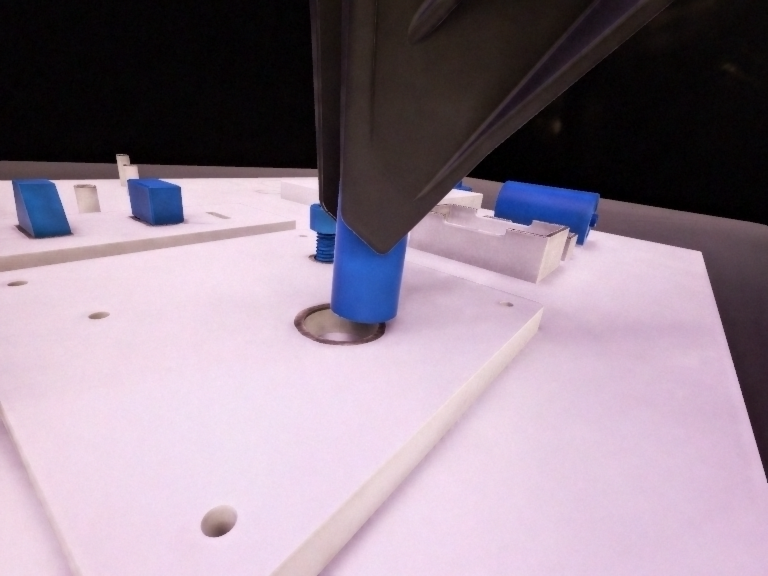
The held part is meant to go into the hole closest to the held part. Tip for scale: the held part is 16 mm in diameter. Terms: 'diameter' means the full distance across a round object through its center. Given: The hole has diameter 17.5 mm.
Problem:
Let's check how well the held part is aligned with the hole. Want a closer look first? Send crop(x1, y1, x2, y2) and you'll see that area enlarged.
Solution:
crop(250, 170, 480, 400)
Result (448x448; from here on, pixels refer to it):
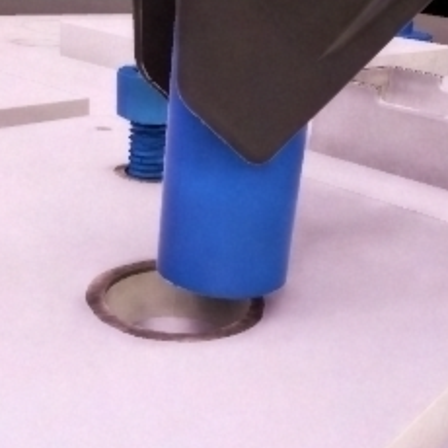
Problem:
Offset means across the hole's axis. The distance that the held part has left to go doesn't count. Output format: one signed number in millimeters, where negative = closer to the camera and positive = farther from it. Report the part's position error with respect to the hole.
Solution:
1.2
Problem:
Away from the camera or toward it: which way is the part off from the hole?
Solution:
away
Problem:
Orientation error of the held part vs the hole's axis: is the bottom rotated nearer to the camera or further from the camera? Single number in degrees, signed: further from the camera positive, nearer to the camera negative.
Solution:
-3
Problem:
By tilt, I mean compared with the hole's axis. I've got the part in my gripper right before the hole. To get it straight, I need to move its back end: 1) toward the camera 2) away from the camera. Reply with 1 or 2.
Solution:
1
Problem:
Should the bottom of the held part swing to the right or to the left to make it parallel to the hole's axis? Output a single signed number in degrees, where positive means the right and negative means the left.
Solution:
1
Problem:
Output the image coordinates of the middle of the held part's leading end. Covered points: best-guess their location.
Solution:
[221, 273]
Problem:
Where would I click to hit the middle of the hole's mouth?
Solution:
[177, 296]
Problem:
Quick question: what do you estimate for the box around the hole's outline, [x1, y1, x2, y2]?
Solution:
[103, 265, 249, 333]
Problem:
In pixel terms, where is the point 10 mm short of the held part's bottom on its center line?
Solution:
[230, 195]
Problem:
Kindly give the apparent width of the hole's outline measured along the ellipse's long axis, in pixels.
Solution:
147 px
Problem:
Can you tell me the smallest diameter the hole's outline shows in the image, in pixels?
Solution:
67 px
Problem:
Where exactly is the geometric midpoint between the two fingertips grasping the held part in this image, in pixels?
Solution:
[193, 114]
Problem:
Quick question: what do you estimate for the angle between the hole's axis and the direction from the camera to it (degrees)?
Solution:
63°
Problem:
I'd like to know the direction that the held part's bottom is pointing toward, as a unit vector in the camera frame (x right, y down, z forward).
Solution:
[-0.12, 0.94, 0.31]
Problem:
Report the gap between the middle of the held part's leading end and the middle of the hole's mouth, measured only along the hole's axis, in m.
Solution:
0.0029 m
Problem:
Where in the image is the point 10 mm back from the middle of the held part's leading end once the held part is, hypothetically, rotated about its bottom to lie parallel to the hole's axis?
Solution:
[228, 196]
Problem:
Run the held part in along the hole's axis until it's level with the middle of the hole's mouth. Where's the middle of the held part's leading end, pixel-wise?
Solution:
[219, 294]
